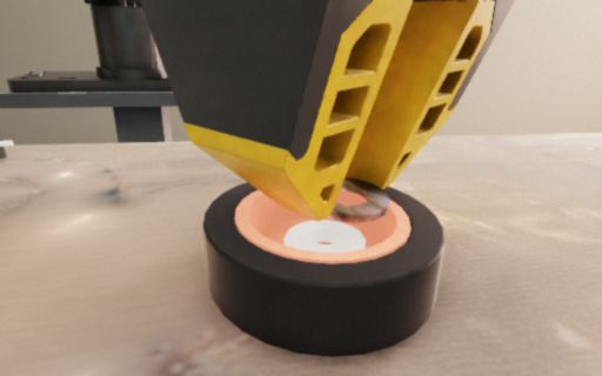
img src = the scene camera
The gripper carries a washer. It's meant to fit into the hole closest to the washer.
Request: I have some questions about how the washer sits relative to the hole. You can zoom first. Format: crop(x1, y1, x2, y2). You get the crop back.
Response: crop(160, 36, 500, 376)
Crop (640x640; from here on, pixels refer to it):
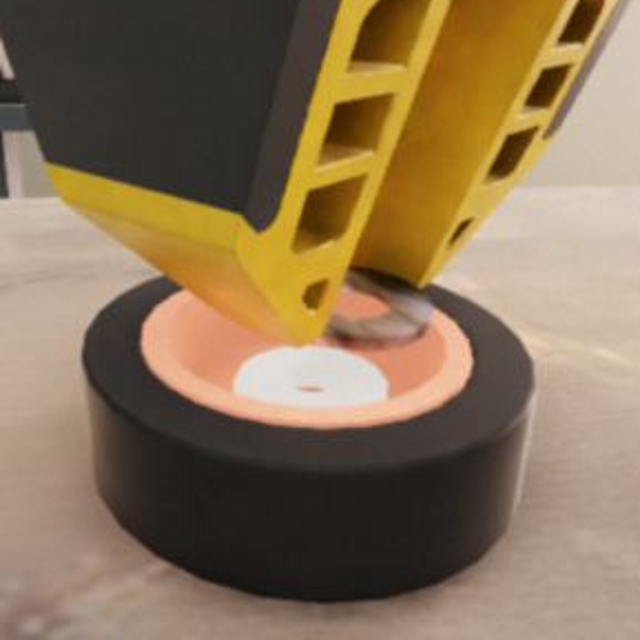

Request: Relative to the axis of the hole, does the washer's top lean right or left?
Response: right

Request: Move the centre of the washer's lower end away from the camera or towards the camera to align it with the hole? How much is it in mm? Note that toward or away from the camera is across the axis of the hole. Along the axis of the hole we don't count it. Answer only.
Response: towards, 6.4 mm

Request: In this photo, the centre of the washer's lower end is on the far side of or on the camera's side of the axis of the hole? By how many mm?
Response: far side, 6.4 mm

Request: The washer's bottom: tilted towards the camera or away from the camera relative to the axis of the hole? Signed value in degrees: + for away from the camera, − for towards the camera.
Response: 4

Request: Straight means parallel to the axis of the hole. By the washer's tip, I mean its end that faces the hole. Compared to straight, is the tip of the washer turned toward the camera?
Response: No
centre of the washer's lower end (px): (351, 309)
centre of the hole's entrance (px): (304, 331)
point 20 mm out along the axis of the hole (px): (309, 208)
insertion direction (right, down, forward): [-0.02, 0.93, 0.37]
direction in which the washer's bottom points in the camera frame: [-0.07, 0.90, 0.43]
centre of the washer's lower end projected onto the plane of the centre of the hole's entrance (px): (350, 317)
